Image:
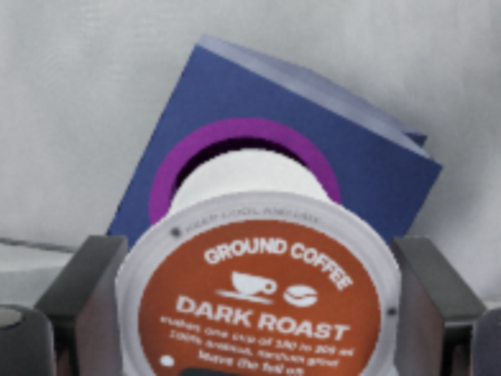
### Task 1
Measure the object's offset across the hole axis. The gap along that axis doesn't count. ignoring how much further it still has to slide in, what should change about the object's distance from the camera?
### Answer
make it farther

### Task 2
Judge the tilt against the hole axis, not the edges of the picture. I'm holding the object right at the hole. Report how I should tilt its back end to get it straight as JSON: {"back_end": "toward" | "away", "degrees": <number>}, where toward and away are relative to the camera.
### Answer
{"back_end": "toward", "degrees": 3}
